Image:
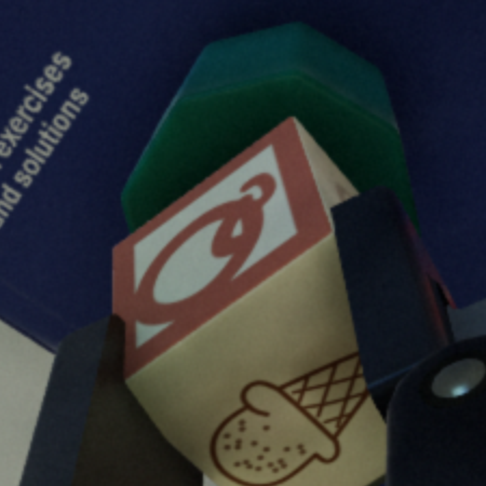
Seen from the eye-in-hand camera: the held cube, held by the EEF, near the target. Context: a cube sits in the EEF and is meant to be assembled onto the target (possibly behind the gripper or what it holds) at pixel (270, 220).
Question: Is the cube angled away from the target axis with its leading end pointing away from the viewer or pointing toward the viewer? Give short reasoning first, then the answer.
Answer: If it were straight, the cube would be seen about 22° from end-on
It's seen about 33° from end-on
Its tail end leans 33 - 22 = 11° away from the viewer, so its leading end points toward the viewer
=> Toward
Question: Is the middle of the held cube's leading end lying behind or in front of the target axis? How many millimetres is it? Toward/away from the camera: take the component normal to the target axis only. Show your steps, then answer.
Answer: Leading end at [274, 260], target at [270, 220]
Gap along the axis ≈ 4.1 mm
Pushed straight on, it lands at [274, 249]
Its miss has a component of 28.9 px away from the viewer
Scale that way ≈ 7.05 px/mm
Offset = 28.9 / 7.05 = 4.1 mm
=> Behind, 4.1 mm
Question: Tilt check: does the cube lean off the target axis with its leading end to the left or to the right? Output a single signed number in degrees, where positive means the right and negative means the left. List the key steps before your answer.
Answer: Leading end at [274, 260]
20 mm back along its center line: [296, 353]
If it were straight, that would be at [269, 326]
The difference has a component of 29.1 px to the right
At about 8.81 px/mm, that's 29.1 / 8.81 = 3.3 mm
Its tail end leans asin(3.3 / 20) = 9° that way, so its leading end points to the left
=> -9
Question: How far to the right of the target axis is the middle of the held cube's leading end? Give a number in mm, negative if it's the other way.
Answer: 0.9
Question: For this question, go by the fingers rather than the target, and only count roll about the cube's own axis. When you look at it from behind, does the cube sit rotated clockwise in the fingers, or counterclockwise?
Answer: counterclockwise
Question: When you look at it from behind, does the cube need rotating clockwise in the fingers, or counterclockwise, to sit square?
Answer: clockwise
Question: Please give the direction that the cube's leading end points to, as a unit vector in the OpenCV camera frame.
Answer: [-0.14, -0.42, 0.90]
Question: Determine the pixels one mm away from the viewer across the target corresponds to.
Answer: 7.1
